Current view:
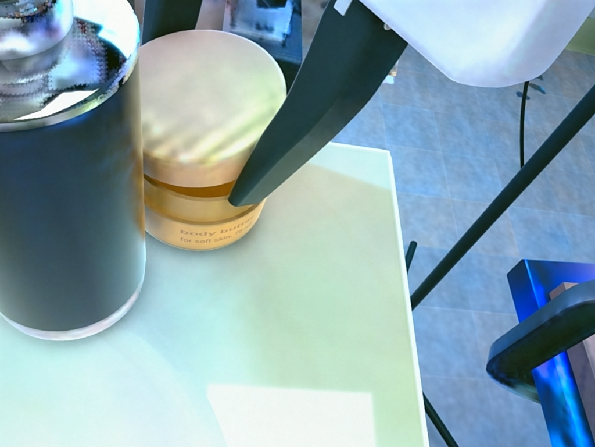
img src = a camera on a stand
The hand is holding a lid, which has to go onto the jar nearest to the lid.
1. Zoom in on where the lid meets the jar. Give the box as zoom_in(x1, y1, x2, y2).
zoom_in(70, 0, 340, 270)
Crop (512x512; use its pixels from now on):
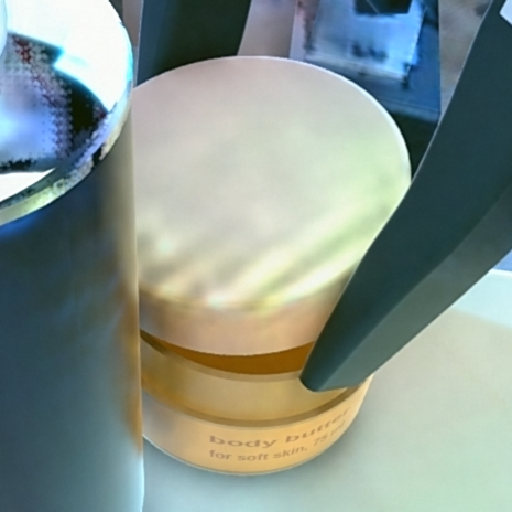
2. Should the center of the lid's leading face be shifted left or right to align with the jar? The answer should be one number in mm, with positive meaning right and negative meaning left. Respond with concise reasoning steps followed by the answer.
Lower end at (251, 224), jar at (252, 267)
Gap along the axis ≈ 11.7 mm
Pushed straight on, it lands at (247, 258)
Its miss has a component of 5.3 px left
Scale that way ≈ 4.33 px/mm
Offset = 5.3 / 4.33 = 1.2 mm
=> 1.2
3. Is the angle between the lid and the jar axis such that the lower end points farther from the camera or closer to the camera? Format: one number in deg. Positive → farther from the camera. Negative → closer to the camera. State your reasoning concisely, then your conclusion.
If it were straight, the lid would be seen about 44° from end-on
It's seen about 42° from end-on
Its tail end leans 44 - 42 = 2° closer to the camera, so its lower end points farther from the camera
=> 2
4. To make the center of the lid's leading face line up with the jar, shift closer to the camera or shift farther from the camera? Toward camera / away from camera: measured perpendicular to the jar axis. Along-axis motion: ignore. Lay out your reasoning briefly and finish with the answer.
Lower end at (251, 224), jar at (252, 267)
Gap along the axis ≈ 11.7 mm
Pushed straight on, it lands at (247, 258)
Its miss has a component of 8.6 px farther from the camera
Scale that way ≈ 3.21 px/mm
Offset = 8.6 / 3.21 = 2.7 mm
=> Closer
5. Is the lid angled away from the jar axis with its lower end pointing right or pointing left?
Right
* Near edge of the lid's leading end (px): (238, 356)
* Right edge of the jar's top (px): (390, 285)
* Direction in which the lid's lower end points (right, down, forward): [-0.02, 0.51, 0.86]
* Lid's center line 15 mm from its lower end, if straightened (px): (255, 175)
